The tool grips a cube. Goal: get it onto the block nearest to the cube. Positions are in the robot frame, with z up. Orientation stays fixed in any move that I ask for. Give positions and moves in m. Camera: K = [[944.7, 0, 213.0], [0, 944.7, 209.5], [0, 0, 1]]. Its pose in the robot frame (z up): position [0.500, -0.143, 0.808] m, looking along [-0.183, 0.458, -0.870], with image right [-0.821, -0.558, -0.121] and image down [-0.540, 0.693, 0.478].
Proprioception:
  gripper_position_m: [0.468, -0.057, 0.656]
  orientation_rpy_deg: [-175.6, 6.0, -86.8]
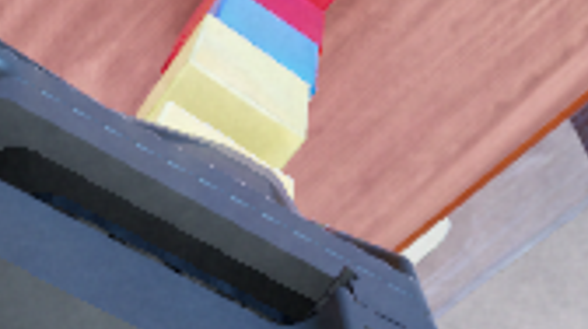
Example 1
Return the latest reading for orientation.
[-175.6, 6.0, -86.8]
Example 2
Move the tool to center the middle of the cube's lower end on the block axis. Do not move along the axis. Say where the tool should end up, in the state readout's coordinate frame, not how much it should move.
[0.469, -0.061, 0.656]
